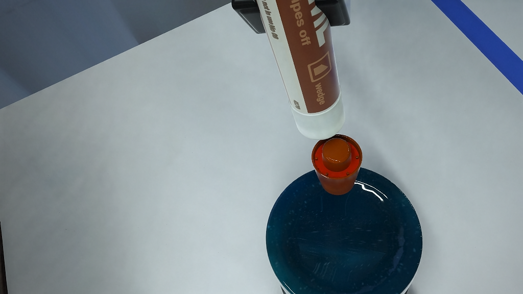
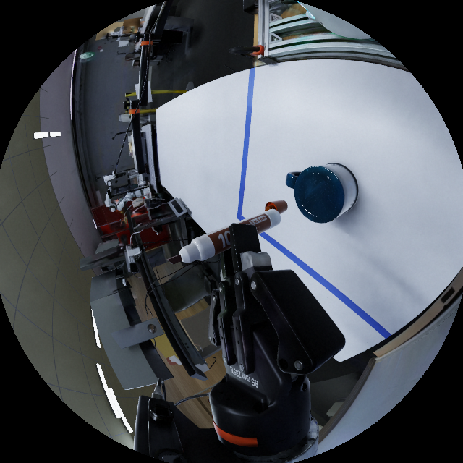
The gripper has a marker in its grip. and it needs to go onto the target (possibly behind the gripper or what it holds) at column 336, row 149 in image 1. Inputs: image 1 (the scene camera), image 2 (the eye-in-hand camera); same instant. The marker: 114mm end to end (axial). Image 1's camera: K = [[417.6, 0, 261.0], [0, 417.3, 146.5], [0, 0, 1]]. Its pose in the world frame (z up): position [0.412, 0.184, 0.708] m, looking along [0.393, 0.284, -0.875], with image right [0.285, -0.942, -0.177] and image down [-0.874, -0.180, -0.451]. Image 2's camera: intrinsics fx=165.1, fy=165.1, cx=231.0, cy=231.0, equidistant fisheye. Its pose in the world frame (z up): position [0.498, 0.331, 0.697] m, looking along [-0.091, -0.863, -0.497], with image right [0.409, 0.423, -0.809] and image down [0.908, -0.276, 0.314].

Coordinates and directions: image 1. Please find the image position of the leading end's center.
[320, 119]
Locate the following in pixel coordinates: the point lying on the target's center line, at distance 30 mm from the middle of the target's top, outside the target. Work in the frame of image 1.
[334, 104]
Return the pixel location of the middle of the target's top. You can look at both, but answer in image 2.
[267, 211]
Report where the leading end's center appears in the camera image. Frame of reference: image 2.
[273, 217]
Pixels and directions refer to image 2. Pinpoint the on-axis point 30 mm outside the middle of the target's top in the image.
[247, 218]
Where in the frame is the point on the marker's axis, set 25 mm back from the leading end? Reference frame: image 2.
[258, 224]
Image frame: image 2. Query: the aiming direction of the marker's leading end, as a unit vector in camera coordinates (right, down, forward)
[0.76, -0.31, 0.57]
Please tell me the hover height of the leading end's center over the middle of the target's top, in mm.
3.4
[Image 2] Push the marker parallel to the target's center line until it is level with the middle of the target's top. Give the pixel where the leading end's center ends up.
[275, 216]
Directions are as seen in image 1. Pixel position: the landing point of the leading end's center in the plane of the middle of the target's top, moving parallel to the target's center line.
[321, 123]
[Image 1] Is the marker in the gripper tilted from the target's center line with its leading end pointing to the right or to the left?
Right
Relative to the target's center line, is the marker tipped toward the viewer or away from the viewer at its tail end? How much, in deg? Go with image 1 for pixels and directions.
3° away
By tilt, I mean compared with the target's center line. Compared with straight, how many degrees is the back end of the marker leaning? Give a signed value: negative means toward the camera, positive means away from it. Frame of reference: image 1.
+3°
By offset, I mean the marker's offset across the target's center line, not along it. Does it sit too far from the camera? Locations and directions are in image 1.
Yes.
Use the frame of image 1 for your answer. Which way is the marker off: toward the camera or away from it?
Away from the camera, 11.2 mm.
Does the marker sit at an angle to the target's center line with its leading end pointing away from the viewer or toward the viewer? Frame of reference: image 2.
Away
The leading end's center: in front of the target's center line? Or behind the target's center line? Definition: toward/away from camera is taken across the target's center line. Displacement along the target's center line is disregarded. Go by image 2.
In front
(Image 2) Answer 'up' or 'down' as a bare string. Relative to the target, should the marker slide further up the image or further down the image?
up
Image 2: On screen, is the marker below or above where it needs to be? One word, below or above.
below
